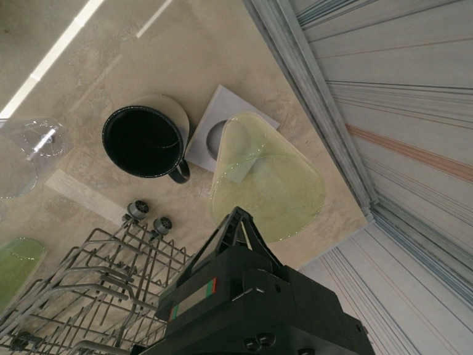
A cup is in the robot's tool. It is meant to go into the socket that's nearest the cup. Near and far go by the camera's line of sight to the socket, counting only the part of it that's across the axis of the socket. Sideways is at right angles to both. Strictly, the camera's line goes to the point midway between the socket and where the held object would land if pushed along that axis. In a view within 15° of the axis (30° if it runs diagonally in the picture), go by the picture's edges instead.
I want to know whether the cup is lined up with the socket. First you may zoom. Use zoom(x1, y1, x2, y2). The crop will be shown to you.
zoom(150, 30, 350, 230)
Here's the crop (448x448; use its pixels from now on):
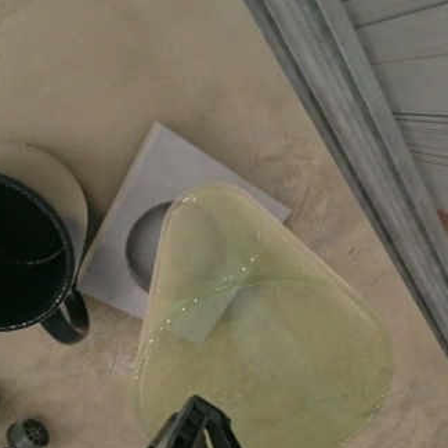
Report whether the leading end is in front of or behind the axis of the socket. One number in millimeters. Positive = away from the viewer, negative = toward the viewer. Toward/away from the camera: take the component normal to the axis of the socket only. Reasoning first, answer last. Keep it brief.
Leading end at [213, 234], socket at [177, 253]
Gap along the axis ≈ 22.1 mm
Pushed straight in, it lands at [206, 225]
Its miss has a component of 9.5 px toward the viewer
Scale that way ≈ 1.5 px/mm
Offset = 9.5 / 1.5 = 6.3 mm
Final answer: -6.3
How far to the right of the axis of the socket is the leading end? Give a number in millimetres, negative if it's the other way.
25.0
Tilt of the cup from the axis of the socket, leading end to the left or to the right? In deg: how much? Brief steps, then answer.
Leading end at [213, 234]
50 mm back along its center line: [225, 270]
If it were straight, that would be at [235, 263]
The difference has a component of 12.3 px to the left
At about 2.07 px/mm, that's 12.3 / 2.07 = 5.9 mm
Its back end leans asin(5.9 / 50) = 7° that way, so its leading end points to the right
Final answer: Right, 7°
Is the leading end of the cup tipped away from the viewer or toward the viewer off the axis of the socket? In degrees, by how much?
Toward, 1°
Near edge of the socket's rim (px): [149, 208]
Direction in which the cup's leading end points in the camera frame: [-0.07, -0.54, 0.84]
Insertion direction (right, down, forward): [-0.17, -0.47, 0.86]
